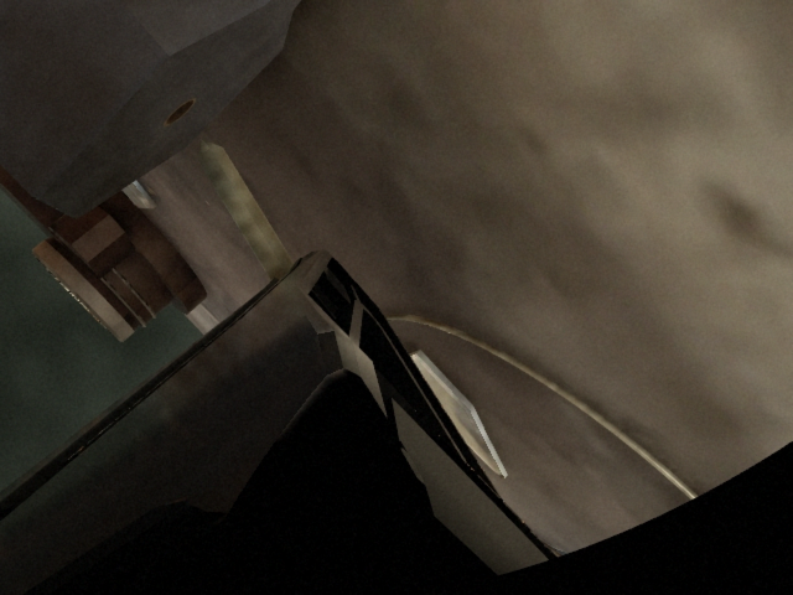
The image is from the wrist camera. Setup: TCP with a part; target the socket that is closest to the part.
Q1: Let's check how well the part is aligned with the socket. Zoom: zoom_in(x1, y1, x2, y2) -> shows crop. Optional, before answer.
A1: zoom_in(90, 50, 290, 250)
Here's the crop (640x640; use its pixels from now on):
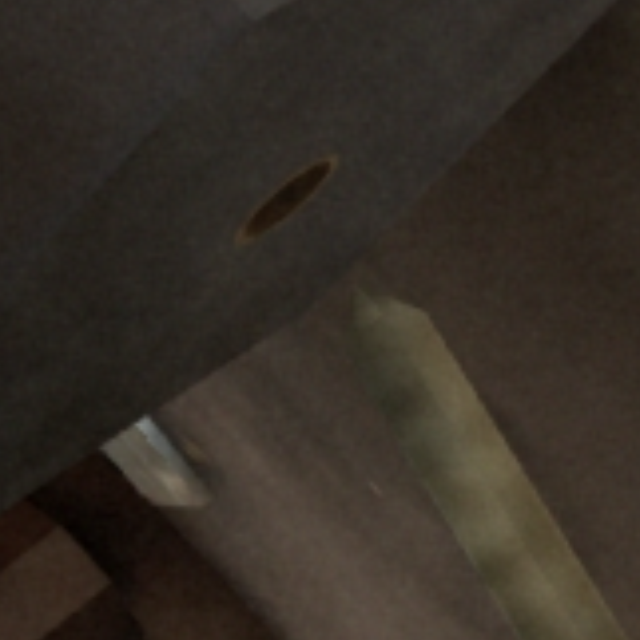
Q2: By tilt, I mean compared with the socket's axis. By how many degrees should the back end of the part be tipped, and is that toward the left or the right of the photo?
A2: 10°, toward the right.
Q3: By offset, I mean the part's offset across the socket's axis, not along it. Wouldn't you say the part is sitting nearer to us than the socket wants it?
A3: No
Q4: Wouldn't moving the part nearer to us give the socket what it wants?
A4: Yes
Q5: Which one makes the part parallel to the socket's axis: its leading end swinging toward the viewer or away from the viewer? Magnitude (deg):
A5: Toward, 18 deg
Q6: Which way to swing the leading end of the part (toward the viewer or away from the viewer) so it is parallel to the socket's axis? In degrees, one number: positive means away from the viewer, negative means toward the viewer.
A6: -18
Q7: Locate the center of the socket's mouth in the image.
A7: [286, 200]
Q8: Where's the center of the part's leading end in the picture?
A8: [353, 281]
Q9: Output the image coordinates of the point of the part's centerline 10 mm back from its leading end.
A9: [465, 464]
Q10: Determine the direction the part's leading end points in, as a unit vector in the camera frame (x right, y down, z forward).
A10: [-0.53, -0.84, 0.14]
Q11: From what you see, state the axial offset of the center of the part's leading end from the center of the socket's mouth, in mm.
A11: 3 mm
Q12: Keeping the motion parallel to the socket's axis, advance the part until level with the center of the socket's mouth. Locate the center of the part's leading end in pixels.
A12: [302, 226]
